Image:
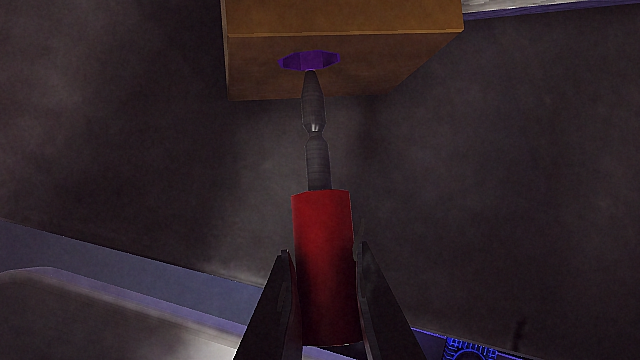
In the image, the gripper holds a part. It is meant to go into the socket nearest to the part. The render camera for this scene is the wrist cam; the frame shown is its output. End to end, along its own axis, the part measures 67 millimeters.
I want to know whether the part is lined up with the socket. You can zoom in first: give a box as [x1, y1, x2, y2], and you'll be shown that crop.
[190, 0, 490, 300]
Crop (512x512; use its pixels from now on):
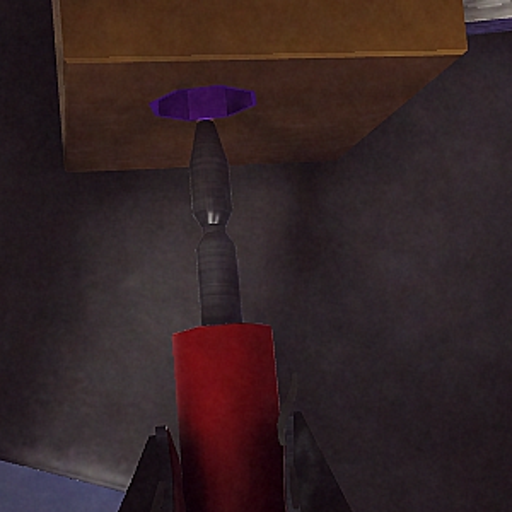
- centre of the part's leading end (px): (205, 122)
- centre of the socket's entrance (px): (203, 104)
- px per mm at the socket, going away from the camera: 1.9
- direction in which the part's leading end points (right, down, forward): [-0.08, -0.98, 0.20]
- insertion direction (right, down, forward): [-0.09, -0.99, 0.07]
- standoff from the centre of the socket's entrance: 5.3 mm
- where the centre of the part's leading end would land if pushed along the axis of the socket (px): (202, 88)

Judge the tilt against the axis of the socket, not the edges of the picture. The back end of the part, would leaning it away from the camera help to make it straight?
Yes

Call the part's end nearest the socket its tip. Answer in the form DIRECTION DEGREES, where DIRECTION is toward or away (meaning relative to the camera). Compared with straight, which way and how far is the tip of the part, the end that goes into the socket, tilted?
away 7

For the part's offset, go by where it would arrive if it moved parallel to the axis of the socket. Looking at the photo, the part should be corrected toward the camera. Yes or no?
No

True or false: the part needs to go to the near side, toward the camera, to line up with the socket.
False

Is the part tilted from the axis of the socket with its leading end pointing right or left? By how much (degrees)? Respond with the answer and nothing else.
0°
